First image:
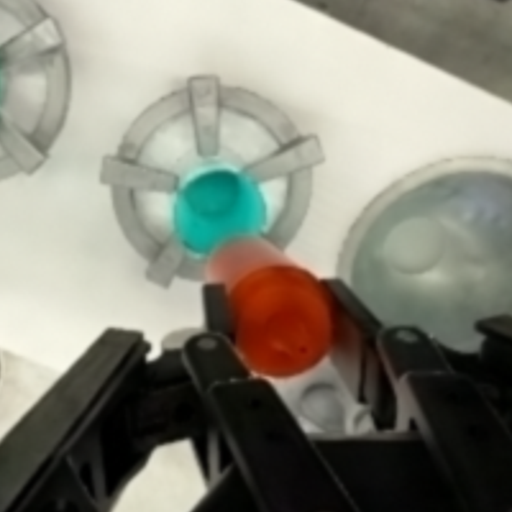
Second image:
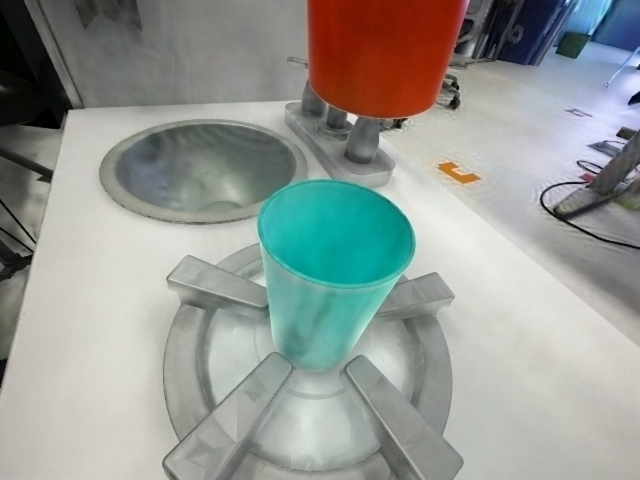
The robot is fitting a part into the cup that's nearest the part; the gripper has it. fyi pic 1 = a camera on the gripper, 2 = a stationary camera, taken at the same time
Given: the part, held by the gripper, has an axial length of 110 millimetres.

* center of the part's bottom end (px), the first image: (243, 269)
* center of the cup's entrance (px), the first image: (219, 215)
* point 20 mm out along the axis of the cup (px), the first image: (223, 226)
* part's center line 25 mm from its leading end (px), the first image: (249, 284)
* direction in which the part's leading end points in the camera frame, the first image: [0.07, -0.17, 0.98]
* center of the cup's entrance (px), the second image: (337, 222)
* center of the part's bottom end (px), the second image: (371, 88)
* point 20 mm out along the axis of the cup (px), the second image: (350, 165)
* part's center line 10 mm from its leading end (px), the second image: (380, 47)
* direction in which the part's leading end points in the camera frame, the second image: [-0.07, 0.63, 0.78]
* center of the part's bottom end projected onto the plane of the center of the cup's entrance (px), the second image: (348, 188)
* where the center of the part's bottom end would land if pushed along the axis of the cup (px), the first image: (235, 247)
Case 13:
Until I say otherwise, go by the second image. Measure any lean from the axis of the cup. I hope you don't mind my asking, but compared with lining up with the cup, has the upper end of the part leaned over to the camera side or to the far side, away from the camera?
Camera side
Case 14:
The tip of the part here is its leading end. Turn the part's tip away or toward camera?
toward
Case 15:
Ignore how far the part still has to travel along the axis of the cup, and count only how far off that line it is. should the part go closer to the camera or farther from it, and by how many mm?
closer to the camera, 20 mm
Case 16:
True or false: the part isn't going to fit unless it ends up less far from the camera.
True
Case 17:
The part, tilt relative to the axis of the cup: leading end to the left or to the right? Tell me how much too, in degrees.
right, 2°
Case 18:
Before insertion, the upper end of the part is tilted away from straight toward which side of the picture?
Left
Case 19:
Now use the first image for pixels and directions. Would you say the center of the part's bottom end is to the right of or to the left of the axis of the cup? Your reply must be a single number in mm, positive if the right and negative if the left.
3
